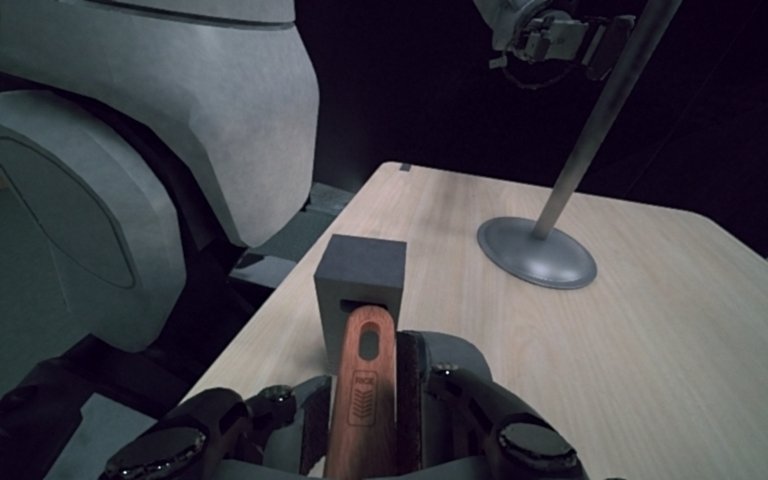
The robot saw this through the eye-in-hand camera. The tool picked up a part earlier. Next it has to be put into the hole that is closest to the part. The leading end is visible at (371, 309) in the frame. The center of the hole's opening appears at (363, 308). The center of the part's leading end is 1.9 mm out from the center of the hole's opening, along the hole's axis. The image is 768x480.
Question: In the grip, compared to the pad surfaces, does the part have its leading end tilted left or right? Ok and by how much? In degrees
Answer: Right, 3°
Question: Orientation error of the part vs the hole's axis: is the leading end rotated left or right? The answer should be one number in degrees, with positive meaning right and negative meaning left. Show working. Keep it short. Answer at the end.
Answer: Leading end at (371, 309)
50 mm back along its center line: (363, 415)
If it were straight, that would be at (352, 413)
The difference has a component of 11.2 px right
At about 2.51 px/mm, that's 11.2 / 2.51 = 4.5 mm
Its back end leans asin(4.5 / 50) = 5° that way, so its leading end points left
Final answer: -5
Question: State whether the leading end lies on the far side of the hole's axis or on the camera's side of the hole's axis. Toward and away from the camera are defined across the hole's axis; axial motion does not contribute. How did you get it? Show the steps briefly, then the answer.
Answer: Leading end at (371, 309), hole at (363, 308)
Gap along the axis ≈ 1.9 mm
Pushed straight in, it lands at (372, 306)
Its miss has a component of 3.8 px towards the camera
Scale that way ≈ 1.09 px/mm
Offset = 3.8 / 1.09 = 3.5 mm
Final answer: Camera's side
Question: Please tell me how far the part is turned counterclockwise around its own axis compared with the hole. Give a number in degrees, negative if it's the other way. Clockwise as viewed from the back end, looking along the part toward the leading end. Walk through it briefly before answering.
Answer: Across its leading end, its midline runs from (359, 308) to (383, 309)
Matched to the hole, that would run from (359, 308) to (383, 309)
So it's rolled about 0°
Final answer: 0
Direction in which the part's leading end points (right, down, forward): [0.02, -0.64, 0.77]
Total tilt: 5°
